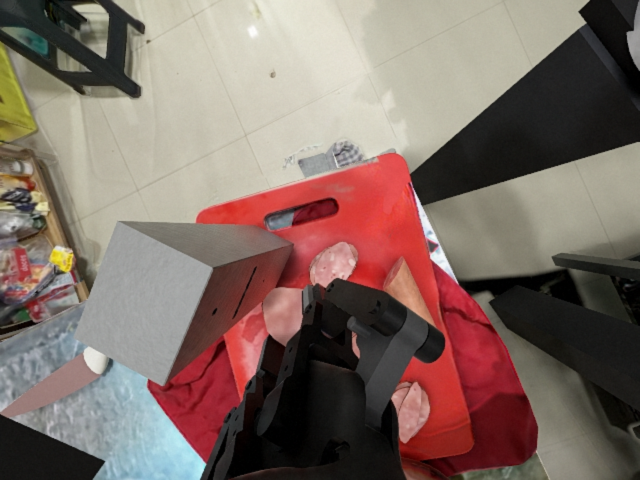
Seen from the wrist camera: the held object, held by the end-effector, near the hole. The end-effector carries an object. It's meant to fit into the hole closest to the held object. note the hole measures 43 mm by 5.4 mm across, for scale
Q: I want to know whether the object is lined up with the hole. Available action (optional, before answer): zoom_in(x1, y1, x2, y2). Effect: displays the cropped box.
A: zoom_in(200, 200, 330, 330)
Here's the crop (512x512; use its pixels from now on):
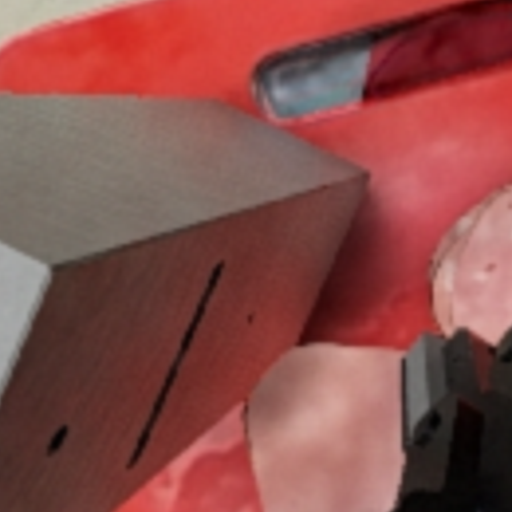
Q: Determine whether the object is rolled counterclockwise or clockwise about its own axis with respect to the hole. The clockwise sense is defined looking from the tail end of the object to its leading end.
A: clockwise
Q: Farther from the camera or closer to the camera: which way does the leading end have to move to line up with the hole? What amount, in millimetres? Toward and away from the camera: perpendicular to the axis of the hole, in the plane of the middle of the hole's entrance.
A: Unclear from this view: somewhere between 5.0 mm closer and 8.0 mm farther. I'd look again from closer, or from another side.
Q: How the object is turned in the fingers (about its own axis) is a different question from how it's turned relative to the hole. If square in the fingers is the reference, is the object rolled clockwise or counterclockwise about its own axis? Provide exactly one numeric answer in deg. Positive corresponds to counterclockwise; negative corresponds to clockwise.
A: -18
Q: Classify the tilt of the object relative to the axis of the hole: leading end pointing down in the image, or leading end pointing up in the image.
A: up
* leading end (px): (261, 376)
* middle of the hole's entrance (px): (175, 365)
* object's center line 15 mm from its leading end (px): (325, 424)
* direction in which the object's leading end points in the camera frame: [-0.82, -0.56, 0.15]
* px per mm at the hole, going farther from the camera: 1.3
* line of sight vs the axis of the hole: 76 degrees
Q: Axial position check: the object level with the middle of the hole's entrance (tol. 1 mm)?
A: no
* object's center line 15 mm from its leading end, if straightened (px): (333, 412)
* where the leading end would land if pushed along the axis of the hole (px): (190, 341)
